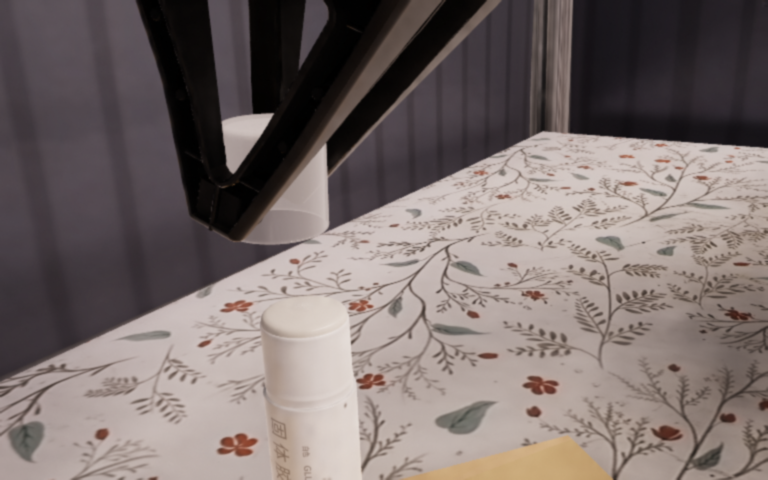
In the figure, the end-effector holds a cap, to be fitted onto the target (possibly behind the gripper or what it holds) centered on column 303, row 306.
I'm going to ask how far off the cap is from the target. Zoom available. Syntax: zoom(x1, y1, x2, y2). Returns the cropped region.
zoom(190, 130, 430, 370)
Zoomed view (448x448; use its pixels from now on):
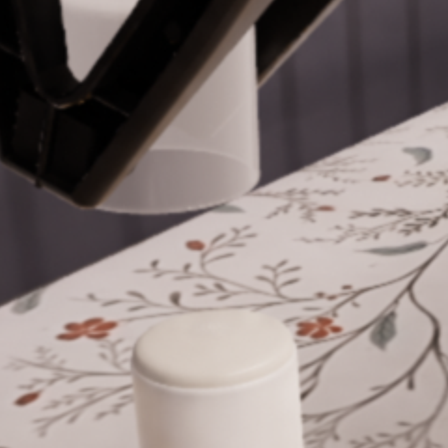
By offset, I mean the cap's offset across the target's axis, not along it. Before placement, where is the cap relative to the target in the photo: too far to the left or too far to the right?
It's too far to the left.
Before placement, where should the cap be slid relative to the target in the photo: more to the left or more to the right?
It should be slid more to the right.
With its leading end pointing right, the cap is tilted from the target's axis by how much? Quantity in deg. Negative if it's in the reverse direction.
-3
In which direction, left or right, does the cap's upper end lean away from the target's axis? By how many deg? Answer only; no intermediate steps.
3° right
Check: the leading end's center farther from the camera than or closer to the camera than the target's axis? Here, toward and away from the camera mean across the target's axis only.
closer
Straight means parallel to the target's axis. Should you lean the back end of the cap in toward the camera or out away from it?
away
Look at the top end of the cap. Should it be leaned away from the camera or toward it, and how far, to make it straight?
Away from the camera, 2 degrees
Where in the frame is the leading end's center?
(160, 178)
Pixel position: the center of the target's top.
(211, 328)
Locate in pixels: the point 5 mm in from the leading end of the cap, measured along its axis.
(158, 142)
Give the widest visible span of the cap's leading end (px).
201
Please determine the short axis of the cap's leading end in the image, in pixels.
66
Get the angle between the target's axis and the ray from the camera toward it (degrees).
66
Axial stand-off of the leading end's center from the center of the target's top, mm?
24 mm
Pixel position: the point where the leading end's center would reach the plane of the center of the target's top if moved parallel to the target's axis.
(175, 344)
